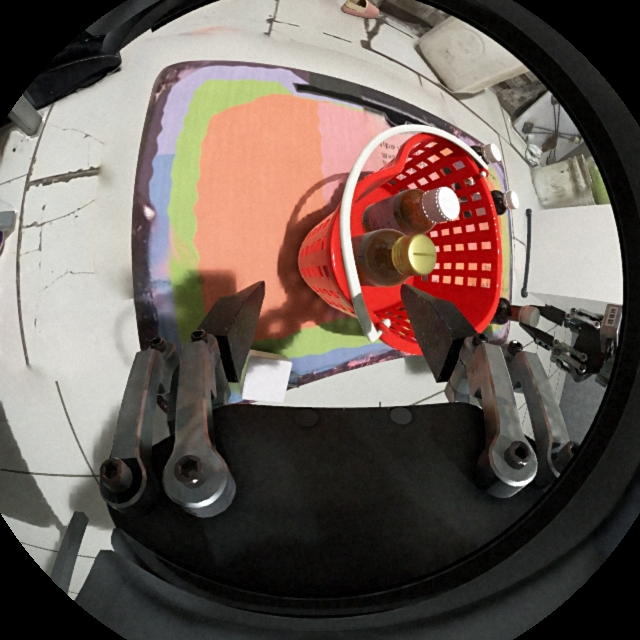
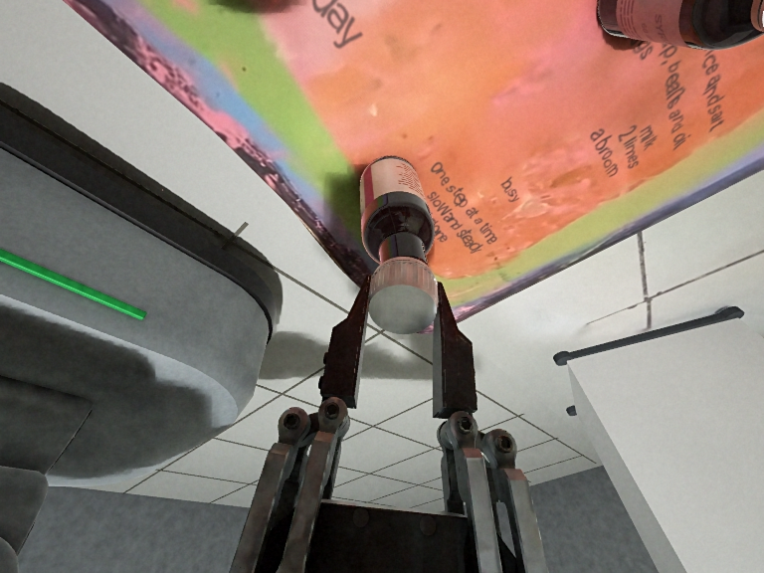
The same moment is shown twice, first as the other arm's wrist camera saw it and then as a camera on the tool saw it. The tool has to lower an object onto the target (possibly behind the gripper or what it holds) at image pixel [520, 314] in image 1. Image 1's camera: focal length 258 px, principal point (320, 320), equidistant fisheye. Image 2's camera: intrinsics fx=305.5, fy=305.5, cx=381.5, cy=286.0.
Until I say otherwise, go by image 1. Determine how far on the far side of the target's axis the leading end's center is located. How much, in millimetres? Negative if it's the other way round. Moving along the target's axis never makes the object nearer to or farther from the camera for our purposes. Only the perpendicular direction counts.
-1
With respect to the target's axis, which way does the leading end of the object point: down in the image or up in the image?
up
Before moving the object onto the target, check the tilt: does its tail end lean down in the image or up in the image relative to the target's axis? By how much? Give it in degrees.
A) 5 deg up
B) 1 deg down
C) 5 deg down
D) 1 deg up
C
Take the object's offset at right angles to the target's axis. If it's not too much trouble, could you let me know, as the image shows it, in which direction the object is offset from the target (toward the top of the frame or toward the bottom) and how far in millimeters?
Toward the bottom of the frame, 2 mm
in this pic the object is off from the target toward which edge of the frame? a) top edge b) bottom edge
b
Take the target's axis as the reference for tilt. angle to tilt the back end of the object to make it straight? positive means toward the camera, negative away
-9°
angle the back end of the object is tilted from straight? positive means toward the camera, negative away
+9°
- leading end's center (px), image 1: (523, 315)
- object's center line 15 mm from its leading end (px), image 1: (531, 318)
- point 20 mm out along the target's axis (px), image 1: (532, 316)
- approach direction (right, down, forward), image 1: [-0.38, -0.14, 0.91]
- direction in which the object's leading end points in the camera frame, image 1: [-0.23, -0.22, 0.95]
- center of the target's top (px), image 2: (405, 274)
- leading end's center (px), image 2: (403, 282)
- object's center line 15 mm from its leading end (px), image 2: (402, 302)
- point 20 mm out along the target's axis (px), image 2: (411, 302)
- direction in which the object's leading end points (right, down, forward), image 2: [0.08, -0.63, 0.78]
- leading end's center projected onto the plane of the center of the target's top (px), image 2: (402, 274)
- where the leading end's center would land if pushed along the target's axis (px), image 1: (520, 315)
